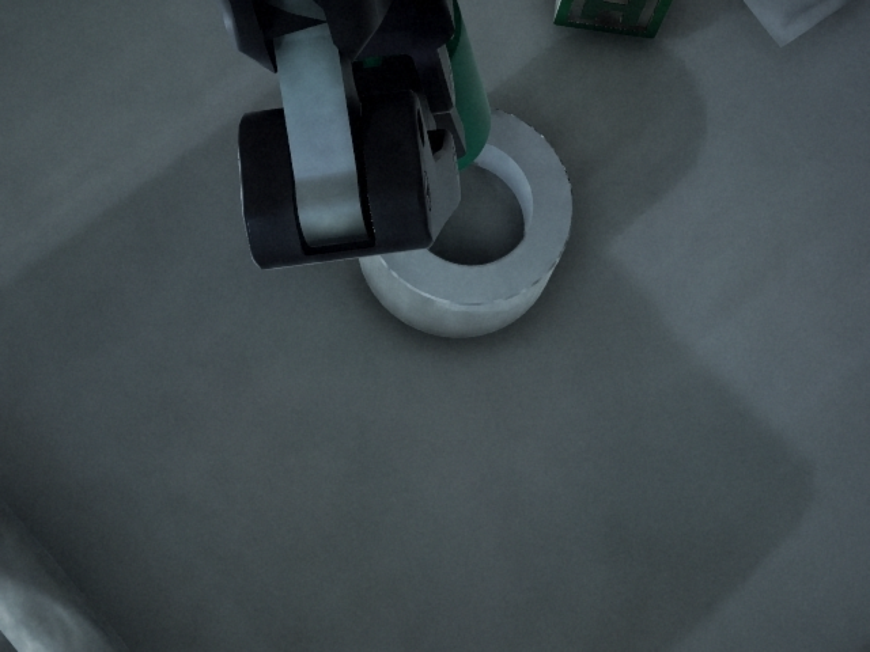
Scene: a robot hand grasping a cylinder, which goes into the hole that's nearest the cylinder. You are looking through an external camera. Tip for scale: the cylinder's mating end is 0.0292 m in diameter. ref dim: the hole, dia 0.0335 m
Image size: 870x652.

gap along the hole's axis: 0.0213 m
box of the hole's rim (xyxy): [402, 140, 533, 265]
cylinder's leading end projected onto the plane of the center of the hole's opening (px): (425, 155)
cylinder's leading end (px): (432, 121)

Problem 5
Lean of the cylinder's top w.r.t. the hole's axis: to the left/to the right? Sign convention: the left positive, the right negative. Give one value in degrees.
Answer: 11.9

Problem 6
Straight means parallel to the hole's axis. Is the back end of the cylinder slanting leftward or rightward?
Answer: It slants leftward.
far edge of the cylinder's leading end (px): (444, 65)

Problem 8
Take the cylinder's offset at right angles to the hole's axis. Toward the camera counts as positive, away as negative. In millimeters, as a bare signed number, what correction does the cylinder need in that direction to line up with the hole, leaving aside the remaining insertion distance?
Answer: 9.6
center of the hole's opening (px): (468, 201)

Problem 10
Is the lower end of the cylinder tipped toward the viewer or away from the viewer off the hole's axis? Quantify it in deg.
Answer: away, 6.4°

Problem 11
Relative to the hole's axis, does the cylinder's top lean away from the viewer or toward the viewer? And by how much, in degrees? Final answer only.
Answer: toward, 6.4°
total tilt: 13.5°
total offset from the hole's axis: 0.0162 m
